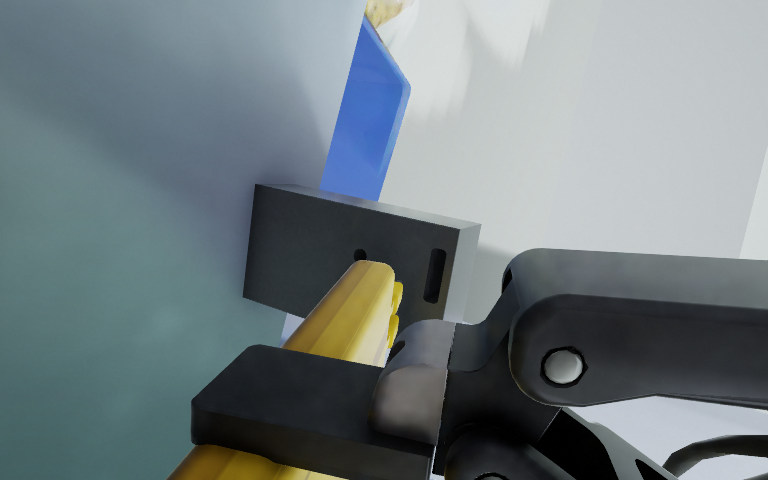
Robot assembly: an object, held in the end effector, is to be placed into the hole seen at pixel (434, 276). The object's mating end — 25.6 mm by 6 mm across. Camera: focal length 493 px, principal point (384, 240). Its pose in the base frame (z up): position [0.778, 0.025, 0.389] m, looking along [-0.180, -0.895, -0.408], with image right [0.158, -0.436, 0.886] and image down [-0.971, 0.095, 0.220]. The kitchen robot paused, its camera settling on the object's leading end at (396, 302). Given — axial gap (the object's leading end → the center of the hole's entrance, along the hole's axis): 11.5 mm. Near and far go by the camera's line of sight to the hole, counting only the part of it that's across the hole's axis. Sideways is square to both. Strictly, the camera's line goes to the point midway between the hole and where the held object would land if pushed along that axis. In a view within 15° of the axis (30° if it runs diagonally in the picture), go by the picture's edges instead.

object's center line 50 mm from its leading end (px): (378, 346)
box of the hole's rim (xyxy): [422, 247, 447, 304]
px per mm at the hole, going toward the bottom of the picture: 2.1
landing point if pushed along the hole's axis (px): (406, 297)
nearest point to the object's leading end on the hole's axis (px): (426, 280)
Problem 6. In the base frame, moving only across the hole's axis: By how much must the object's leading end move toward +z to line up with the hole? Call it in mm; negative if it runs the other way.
12.7
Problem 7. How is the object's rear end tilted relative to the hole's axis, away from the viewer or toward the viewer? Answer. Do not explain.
toward
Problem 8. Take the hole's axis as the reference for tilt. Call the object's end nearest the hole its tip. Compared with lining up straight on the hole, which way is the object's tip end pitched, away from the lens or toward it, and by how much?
Away from the lens, 11°
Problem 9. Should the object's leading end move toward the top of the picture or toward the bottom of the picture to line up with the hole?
up
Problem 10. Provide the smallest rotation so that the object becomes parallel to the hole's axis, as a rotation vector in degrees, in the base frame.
[-17, 0, -4]
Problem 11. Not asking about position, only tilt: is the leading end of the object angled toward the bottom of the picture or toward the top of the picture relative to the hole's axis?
up
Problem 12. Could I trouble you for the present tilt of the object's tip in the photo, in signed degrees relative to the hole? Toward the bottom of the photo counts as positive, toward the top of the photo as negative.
-13°
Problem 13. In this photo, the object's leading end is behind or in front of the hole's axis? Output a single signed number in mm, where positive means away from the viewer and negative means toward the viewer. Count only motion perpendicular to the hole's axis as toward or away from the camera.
19.1
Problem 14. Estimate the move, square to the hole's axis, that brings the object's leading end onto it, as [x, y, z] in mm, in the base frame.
[14.7, 0.0, 12.7]
